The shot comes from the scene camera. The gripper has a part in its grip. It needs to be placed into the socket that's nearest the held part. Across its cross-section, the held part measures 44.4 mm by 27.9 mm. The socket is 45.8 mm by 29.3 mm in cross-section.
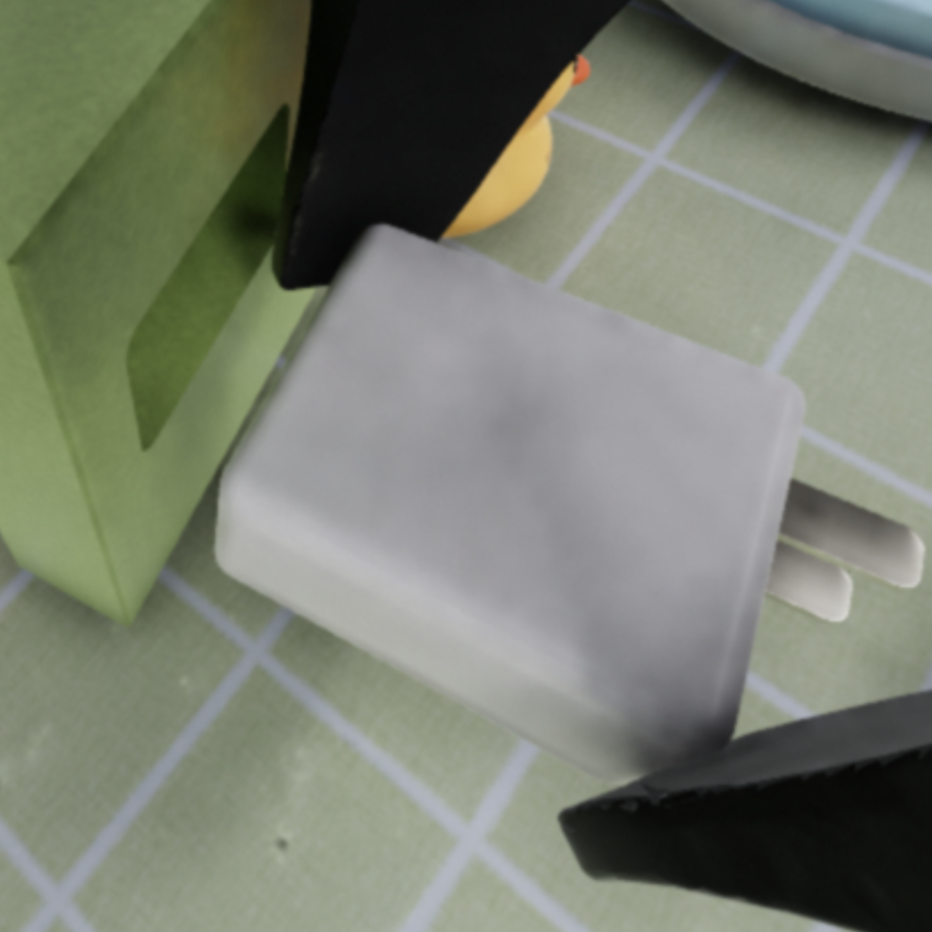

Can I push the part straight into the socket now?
Not yet. Swing the part's back end 2.1° toward the top of the picture, pivoting on its leading end. Shift the part 10.3 mm toward the top of the picture and 0.6 mm away from the viewer. Then guide it straight in.

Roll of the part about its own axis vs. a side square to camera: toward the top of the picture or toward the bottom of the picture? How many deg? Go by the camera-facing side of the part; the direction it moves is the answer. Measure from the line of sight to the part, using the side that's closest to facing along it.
28.4° up

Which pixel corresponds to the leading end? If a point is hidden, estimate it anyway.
[284, 388]

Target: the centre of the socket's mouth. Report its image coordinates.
[216, 278]

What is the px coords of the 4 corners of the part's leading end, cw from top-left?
[364, 213], [337, 322], [206, 561], [211, 481]

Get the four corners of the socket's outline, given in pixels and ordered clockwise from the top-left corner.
[290, 91], [281, 229], [143, 460], [122, 347]

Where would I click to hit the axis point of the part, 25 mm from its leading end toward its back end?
[473, 477]

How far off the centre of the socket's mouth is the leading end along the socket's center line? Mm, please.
14.4 mm

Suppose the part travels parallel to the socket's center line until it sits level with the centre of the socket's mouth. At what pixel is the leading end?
[187, 346]

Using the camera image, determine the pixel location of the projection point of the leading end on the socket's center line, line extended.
[315, 316]
